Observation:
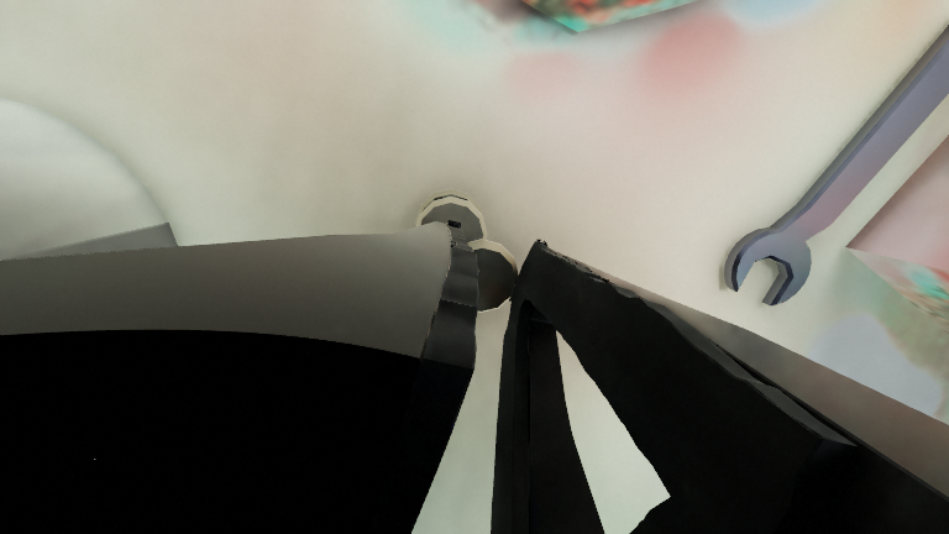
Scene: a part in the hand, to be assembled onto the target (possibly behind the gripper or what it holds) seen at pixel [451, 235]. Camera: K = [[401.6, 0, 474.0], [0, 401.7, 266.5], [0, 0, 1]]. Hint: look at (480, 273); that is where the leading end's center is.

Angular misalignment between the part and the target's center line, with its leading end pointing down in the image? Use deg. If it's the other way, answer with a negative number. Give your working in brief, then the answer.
Leading end at (480, 273)
10 mm back along its center line: (483, 290)
If it were straight, that would be at (483, 287)
The difference has a component of 3.6 px down in the image
At about 4.81 px/mm, that's 3.6 / 4.81 = 0.7 mm
Its rear end leans asin(0.7 / 10) = 4° that way, so its leading end points up in the image
Final answer: -4

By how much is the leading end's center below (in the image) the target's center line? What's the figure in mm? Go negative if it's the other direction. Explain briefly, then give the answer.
Leading end at (480, 273), target at (451, 235)
Gap along the axis ≈ 2.4 mm
Pushed straight on, it lands at (480, 270)
Its miss has a component of 35.6 px down in the image
Scale that way ≈ 4.34 px/mm
Offset = 35.6 / 4.34 = 8.2 mm
Final answer: 8.2

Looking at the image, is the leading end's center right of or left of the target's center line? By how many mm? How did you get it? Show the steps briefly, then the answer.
Leading end at (480, 273), target at (451, 235)
Gap along the axis ≈ 2.4 mm
Pushed straight on, it lands at (480, 270)
Its miss has a component of 28.8 px right
Scale that way ≈ 4.46 px/mm
Offset = 28.8 / 4.46 = 6.5 mm
Final answer: right, 6.5 mm
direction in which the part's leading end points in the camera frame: [-0.04, -0.33, 0.94]
